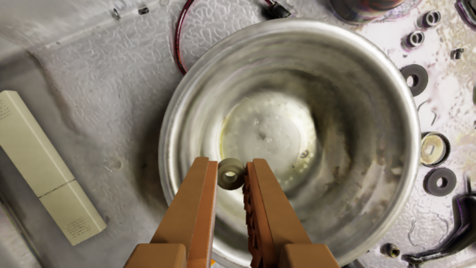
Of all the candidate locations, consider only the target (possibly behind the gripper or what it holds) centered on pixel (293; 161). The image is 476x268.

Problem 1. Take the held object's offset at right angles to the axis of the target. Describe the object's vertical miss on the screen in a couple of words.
Too far up
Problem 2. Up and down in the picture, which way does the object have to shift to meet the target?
Down
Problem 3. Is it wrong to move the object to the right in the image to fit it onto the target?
No
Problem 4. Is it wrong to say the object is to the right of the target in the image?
Yes
